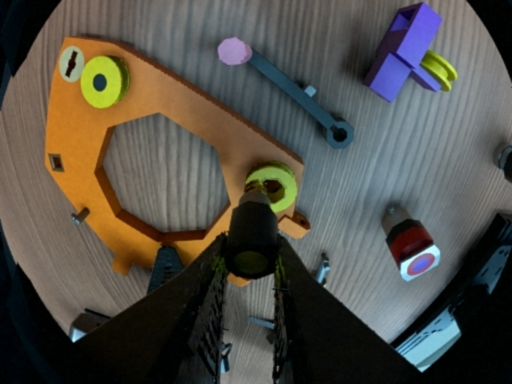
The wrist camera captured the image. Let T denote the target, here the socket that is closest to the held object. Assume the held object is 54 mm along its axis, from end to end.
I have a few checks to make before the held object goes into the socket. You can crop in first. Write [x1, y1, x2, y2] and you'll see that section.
[190, 120, 330, 260]
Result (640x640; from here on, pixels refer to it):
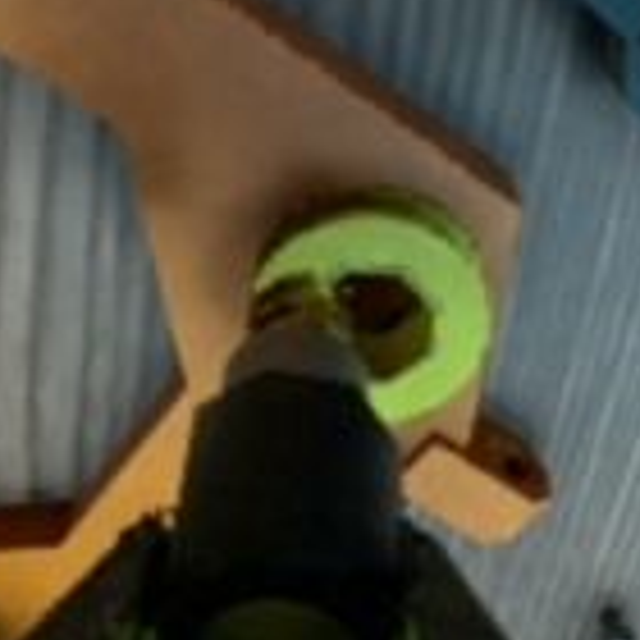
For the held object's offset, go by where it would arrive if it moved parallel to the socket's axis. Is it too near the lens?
Yes
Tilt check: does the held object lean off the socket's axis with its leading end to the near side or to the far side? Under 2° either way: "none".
none
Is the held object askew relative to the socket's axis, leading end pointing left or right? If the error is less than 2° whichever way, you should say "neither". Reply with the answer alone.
neither
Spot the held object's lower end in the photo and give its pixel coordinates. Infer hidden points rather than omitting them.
x=300, y=310
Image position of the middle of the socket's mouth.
x=368, y=327
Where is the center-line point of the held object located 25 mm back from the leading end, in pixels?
x=291, y=440
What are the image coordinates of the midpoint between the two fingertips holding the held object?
x=283, y=580
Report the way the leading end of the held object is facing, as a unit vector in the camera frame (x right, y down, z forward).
[0.03, -0.54, 0.84]
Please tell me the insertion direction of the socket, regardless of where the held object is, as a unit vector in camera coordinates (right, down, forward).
[0.04, -0.52, 0.85]
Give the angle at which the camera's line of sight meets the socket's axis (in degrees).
32
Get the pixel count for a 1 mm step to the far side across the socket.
6.1
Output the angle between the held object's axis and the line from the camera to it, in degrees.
32
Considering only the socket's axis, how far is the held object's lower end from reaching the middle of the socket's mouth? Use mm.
18.0 mm
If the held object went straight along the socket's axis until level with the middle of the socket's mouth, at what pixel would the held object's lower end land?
x=306, y=241
